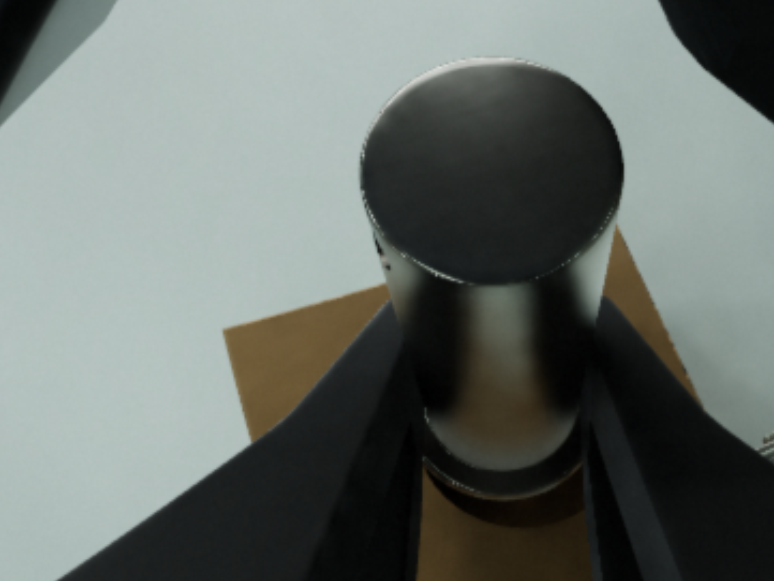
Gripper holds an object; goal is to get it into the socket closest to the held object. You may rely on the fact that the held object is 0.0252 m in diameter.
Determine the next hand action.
Shift the object 2.5 mm right. Then push it straight in.
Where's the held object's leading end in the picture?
(502, 405)
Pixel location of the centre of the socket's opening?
(521, 424)
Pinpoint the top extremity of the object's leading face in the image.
(504, 314)
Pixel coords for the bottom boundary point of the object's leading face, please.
(499, 501)
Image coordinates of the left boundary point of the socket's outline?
(414, 420)
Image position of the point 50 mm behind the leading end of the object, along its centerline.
(494, 245)
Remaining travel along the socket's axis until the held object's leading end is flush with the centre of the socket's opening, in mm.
Hard to tell when looking along the axis: about 0 to 13 mm. A side view would help.
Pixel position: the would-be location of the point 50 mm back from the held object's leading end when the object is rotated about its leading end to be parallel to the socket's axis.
(497, 245)
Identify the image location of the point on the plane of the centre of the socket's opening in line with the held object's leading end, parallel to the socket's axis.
(502, 421)
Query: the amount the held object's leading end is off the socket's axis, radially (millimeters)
2.5 mm
